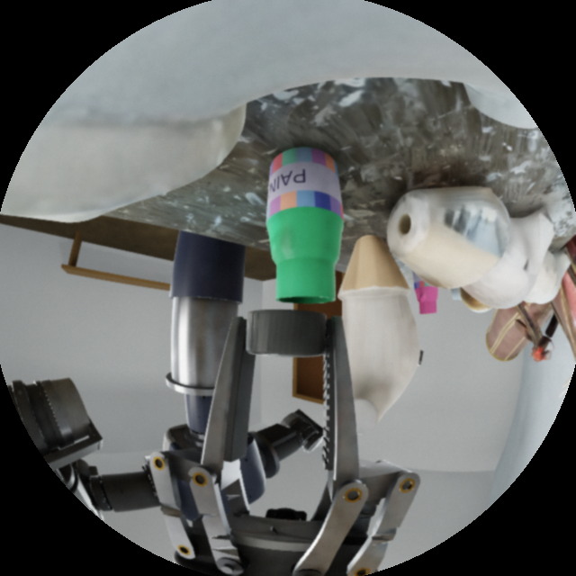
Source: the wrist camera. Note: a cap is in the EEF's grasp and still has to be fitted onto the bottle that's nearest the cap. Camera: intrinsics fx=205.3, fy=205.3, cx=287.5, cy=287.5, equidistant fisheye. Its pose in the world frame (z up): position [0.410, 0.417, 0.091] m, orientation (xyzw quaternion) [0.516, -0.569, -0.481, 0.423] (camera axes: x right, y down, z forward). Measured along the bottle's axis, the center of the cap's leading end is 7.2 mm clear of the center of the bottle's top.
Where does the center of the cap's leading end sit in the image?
(286, 315)

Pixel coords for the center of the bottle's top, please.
(305, 300)

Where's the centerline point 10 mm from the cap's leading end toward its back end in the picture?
(286, 337)

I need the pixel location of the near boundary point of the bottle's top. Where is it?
(307, 296)

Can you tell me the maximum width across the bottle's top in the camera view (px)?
60

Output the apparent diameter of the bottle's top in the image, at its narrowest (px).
7

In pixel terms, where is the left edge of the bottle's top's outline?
(275, 300)

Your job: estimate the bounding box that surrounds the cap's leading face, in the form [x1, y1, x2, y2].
[247, 309, 326, 319]

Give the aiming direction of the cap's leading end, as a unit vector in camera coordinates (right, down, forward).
[0.03, -0.97, 0.25]

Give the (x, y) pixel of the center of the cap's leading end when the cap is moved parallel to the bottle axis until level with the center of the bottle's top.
(287, 299)

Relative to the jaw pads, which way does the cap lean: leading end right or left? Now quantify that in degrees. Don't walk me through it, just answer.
1 degree right

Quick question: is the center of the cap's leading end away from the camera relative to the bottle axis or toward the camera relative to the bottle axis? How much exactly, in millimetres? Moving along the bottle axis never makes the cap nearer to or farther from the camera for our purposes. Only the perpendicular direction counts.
Can't tell exactly from this view: somewhere between 5 mm toward and 10 mm away. I'd look again from closer, or from another side.

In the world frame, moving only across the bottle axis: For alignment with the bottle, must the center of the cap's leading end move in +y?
No

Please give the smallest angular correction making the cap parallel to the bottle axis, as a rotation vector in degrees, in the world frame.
[0, -4, 0]

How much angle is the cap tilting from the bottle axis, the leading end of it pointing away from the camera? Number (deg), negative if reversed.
4

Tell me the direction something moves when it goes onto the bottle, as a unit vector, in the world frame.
[0.00, 0.00, -1.00]

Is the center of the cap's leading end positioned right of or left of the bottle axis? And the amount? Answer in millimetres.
9 mm left

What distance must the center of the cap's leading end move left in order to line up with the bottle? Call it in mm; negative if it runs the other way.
-9
